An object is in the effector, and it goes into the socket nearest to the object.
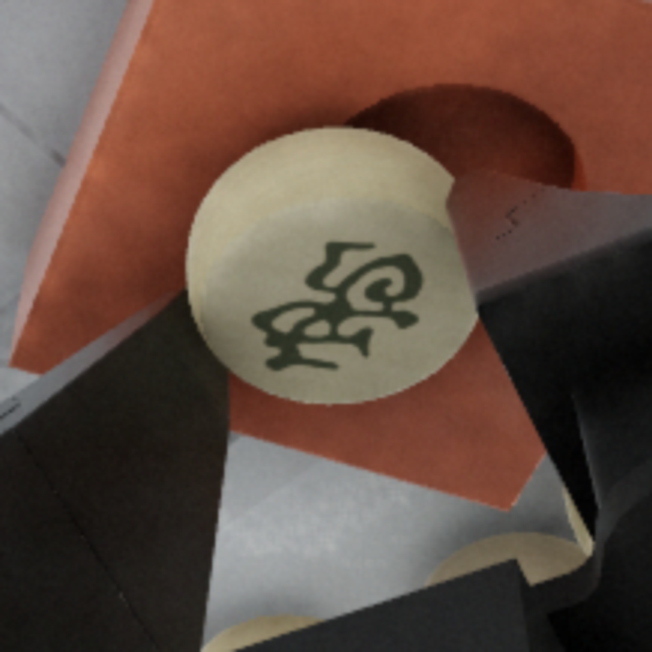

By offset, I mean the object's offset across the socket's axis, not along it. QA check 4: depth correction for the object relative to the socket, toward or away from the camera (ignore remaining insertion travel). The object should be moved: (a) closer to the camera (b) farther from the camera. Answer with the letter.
b

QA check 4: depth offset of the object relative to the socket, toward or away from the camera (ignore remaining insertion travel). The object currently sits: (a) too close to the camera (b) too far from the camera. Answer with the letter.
a

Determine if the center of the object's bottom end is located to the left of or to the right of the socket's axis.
left

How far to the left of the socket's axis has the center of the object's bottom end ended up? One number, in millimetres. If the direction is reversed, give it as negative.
15

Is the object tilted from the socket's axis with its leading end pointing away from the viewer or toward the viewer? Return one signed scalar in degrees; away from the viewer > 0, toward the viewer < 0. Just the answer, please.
-6

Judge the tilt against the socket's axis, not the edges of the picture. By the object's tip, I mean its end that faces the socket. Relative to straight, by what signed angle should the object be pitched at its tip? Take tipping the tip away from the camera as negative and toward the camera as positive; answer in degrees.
-6°

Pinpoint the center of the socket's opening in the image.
x=443, y=209

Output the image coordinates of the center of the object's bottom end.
x=330, y=233

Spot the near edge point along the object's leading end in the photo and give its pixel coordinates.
x=307, y=125

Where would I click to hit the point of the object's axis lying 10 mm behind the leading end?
x=337, y=287

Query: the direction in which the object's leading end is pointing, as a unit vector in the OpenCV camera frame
[-0.02, -0.56, 0.83]

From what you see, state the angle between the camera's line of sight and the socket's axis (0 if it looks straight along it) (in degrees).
34 degrees

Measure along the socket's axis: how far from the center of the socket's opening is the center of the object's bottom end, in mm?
6 mm

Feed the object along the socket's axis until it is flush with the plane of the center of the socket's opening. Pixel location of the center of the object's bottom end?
x=327, y=208
